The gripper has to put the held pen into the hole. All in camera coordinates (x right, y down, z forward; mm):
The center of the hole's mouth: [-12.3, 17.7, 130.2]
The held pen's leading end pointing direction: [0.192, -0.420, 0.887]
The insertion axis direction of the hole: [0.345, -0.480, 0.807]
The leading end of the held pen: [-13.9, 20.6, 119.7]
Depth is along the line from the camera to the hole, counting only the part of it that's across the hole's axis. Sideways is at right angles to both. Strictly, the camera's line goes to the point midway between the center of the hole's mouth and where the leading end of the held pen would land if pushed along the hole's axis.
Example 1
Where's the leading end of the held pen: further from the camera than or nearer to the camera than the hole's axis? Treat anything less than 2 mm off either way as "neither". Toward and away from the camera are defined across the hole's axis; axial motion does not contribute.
nearer
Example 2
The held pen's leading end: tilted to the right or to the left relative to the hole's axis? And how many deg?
5° left
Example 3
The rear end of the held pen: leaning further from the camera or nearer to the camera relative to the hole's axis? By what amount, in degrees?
9° nearer
